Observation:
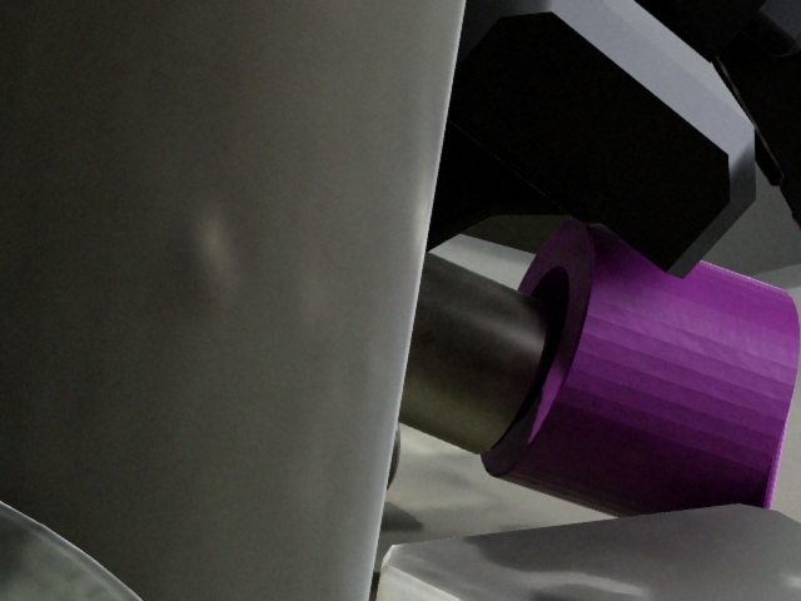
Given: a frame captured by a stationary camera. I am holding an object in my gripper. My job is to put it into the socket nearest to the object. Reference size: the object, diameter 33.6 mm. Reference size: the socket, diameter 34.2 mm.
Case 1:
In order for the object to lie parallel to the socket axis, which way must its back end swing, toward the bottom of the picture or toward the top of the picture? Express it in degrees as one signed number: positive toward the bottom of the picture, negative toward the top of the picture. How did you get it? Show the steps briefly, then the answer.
Leading end at (511, 379)
10 mm back along its center line: (467, 360)
If it were straight, that would be at (465, 363)
The difference has a component of 3.6 px toward the top of the picture
At about 4.97 px/mm, that's 3.6 / 4.97 = 0.7 mm
Its back end leans asin(0.7 / 10) = 4° that way, so its leading end points toward the bottom of the picture
=> 4
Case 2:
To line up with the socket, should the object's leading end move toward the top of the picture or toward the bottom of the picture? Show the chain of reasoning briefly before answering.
Leading end at (511, 379), socket at (533, 345)
Gap along the axis ≈ 2.2 mm
Pushed straight in, it lands at (521, 382)
Its miss has a component of 38.4 px toward the bottom of the picture
Scale that way ≈ 4.94 px/mm
Offset = 38.4 / 4.94 = 7.8 mm
=> Up
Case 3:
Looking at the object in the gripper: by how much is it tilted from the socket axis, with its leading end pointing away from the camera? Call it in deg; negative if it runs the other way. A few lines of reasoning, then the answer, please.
If it were straight, the object would be seen about 74° from end-on
It's seen about 72° from end-on
Its back end leans 74 - 72 = 2° nearer to the camera, so its leading end points further from the camera
=> 2
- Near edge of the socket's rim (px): (556, 353)
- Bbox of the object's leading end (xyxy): [471, 302, 552, 456]
